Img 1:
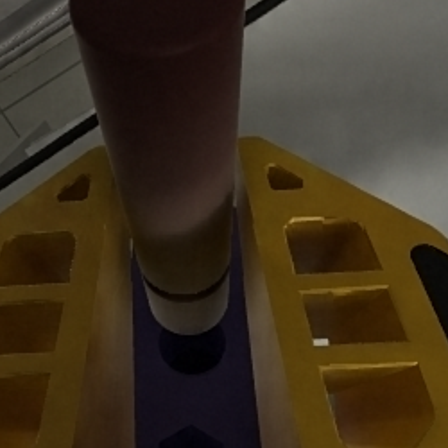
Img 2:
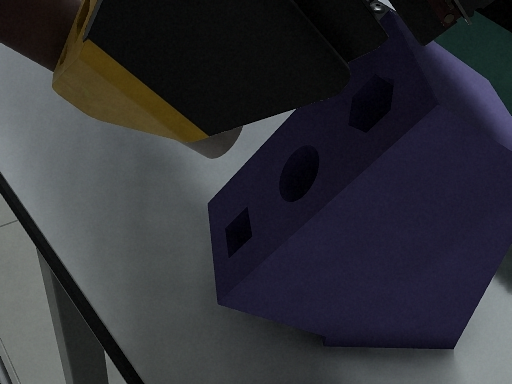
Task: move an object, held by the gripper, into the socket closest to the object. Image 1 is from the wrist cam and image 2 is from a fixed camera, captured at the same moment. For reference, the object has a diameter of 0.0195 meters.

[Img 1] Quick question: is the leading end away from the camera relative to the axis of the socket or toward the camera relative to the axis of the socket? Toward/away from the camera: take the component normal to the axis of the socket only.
Toward
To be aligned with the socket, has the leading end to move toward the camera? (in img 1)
No
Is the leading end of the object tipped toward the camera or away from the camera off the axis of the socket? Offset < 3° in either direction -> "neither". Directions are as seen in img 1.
Away
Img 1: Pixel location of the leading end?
[188, 299]
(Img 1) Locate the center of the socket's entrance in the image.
[192, 342]
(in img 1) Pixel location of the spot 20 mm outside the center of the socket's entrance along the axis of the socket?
[189, 311]
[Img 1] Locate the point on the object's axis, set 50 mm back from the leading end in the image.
[176, 186]
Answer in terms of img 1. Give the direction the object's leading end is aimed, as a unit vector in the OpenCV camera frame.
[0.09, 0.46, 0.88]
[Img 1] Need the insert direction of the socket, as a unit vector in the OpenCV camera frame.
[0.09, 0.55, 0.83]
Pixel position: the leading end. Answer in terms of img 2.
[225, 131]
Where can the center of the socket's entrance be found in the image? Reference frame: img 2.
[298, 173]
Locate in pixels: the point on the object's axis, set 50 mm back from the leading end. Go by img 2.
[80, 44]
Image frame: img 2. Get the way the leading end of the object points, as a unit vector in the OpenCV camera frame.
[0.73, 0.40, 0.56]
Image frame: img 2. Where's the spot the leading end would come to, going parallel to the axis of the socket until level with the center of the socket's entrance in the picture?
[302, 168]
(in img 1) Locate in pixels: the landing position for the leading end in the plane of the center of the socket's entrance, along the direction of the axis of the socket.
[193, 349]
